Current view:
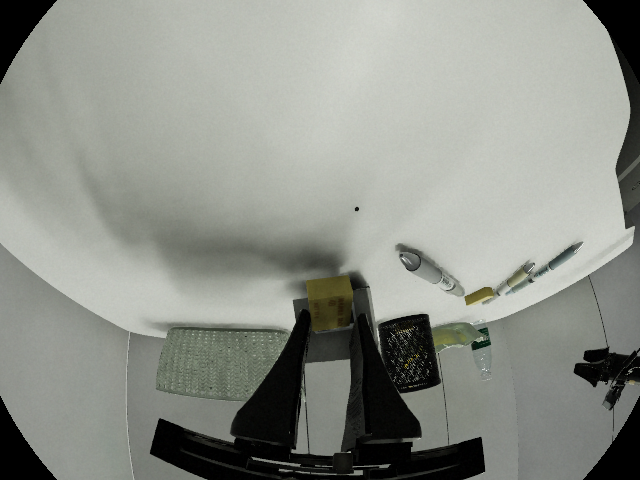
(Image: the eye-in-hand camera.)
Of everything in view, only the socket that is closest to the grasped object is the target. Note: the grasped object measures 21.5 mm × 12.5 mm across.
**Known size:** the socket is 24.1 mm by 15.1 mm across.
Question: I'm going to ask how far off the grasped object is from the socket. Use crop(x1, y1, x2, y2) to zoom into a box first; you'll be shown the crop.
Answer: crop(250, 270, 390, 410)
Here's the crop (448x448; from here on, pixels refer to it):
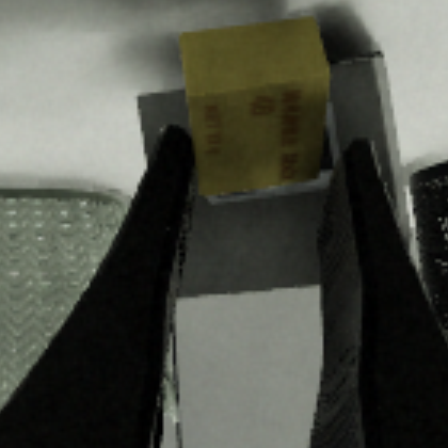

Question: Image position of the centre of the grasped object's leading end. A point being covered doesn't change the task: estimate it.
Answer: (254, 161)

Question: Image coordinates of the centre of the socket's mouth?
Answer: (268, 153)

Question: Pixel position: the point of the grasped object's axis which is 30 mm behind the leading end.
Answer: (253, 62)

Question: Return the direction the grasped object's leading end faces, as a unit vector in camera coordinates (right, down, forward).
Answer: [0.03, 0.75, 0.66]

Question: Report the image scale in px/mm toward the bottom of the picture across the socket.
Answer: 5.1

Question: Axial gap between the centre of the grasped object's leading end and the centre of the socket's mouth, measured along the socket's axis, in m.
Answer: Can't tell exactly when looking along the axis: about 0.0060 to 0.0220 m. A side view would settle it.

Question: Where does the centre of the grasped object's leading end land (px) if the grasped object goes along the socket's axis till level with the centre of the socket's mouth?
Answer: (265, 154)

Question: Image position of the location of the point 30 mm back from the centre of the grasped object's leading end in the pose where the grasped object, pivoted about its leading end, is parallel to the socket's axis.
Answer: (210, 187)

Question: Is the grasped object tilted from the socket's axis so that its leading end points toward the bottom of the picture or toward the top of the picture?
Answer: down

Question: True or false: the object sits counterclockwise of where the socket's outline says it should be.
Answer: True.

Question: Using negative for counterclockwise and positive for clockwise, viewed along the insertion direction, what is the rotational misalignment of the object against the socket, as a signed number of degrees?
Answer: -4.6°

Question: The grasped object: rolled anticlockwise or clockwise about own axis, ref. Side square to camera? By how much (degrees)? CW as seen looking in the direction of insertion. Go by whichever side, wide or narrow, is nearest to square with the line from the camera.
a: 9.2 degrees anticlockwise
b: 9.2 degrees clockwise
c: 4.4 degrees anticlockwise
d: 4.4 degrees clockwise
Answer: a

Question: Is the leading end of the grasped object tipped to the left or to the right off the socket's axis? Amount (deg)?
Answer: left, 9.4 degrees

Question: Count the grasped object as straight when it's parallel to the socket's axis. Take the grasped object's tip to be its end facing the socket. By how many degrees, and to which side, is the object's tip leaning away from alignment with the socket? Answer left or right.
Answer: 9.4 degrees, left

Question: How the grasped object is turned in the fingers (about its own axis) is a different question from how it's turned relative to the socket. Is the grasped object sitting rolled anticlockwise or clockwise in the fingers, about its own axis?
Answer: anticlockwise
